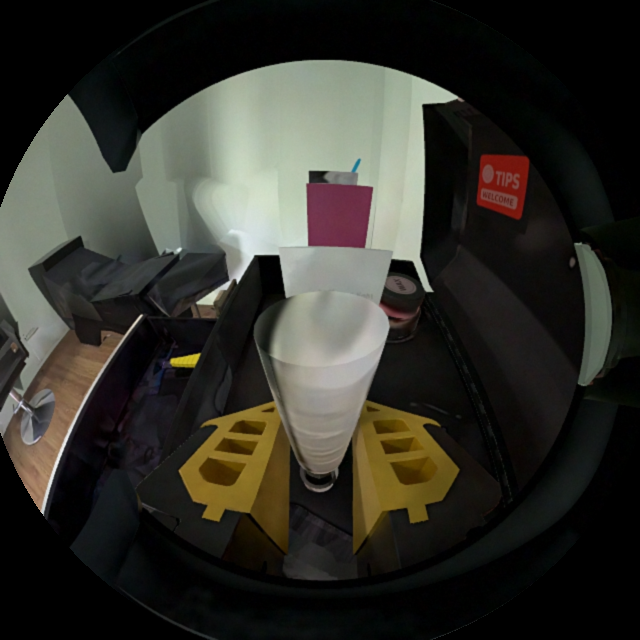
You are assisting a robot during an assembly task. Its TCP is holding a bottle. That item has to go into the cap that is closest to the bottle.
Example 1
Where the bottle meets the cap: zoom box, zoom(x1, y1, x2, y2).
zoom(260, 410, 360, 510)
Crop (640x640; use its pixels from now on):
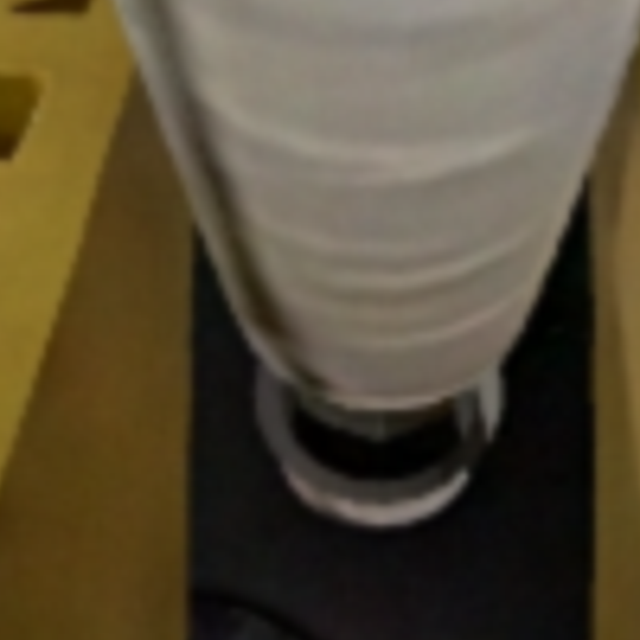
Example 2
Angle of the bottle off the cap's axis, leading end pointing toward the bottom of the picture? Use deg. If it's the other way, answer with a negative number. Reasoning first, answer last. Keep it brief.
Leading end at (377, 354)
50 mm back along its center line: (384, 128)
If it were straight, that would be at (389, 161)
The difference has a component of 33.4 px toward the top of the picture
At about 14.01 px/mm, that's 33.4 / 14.01 = 2.4 mm
Its top leans asin(2.4 / 50) = 3° that way, so its leading end points toward the bottom of the picture
So: 3
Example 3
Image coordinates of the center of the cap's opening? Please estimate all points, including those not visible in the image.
(377, 392)
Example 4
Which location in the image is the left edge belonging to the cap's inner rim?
(278, 390)
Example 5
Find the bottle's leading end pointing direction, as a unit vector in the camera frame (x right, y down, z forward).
[-0.01, 0.80, 0.60]
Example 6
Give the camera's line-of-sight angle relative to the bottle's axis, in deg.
17
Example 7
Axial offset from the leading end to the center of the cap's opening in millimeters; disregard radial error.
Unclear from nearly end-on: roughly 2 to 19 mm. A side view would settle it.
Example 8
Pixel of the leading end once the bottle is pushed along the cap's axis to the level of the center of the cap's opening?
(376, 375)
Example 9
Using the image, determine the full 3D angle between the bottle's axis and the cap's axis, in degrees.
3
